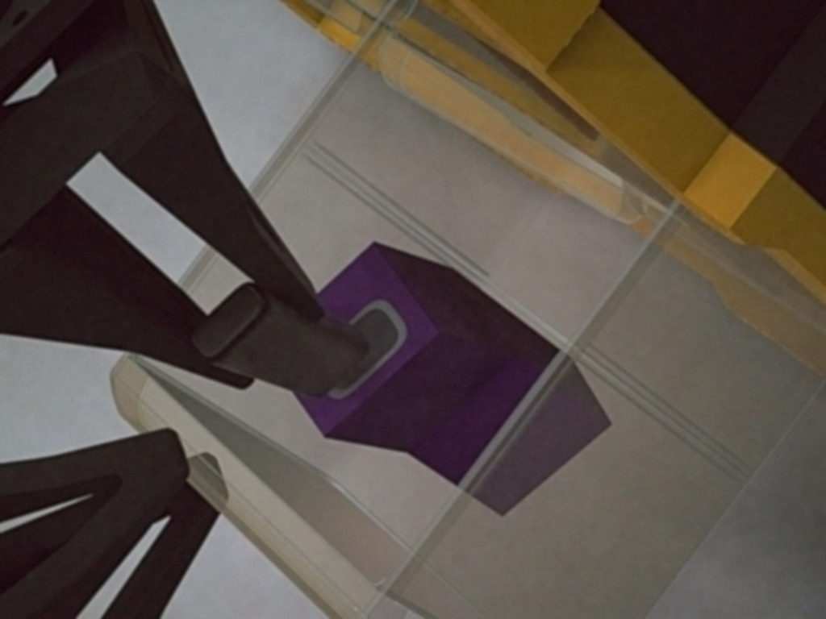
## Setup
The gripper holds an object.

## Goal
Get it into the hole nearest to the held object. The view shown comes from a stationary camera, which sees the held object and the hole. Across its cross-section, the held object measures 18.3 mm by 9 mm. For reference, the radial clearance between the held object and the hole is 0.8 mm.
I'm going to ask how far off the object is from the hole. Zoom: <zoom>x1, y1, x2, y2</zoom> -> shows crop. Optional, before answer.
<zoom>110, 220, 410, 520</zoom>
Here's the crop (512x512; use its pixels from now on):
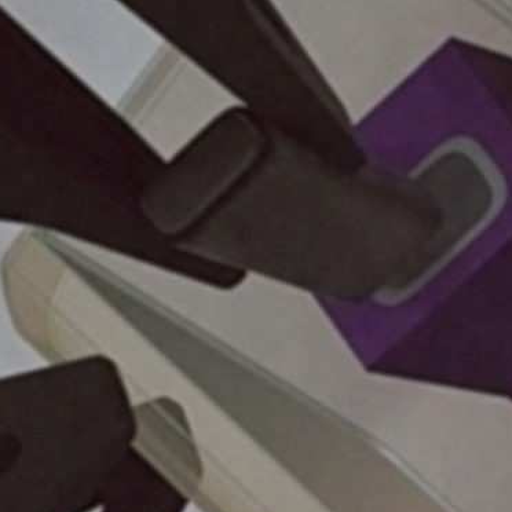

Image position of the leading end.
(386, 244)

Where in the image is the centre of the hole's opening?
(425, 220)

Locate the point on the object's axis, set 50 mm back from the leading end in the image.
(230, 183)

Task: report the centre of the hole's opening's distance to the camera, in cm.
60.6 cm

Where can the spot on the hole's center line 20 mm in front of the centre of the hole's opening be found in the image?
(355, 202)

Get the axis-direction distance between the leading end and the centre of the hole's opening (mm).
6 mm

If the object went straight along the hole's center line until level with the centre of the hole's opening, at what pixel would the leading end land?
(406, 249)

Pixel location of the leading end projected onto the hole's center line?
(405, 215)

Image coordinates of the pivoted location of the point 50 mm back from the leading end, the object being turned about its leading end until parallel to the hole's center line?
(197, 198)

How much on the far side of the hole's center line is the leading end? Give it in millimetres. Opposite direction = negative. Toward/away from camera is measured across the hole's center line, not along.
2

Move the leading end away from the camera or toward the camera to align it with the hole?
toward

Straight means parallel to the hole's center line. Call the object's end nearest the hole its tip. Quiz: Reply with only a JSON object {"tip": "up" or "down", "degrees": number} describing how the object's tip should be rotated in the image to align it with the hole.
{"tip": "up", "degrees": 3}

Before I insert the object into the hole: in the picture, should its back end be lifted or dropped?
Dropped

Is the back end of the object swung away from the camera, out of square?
No

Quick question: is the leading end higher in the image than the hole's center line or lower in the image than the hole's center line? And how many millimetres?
lower, 4 mm

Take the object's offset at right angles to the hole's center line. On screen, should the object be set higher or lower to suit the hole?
higher

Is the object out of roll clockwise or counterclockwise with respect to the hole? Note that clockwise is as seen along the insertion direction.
counterclockwise
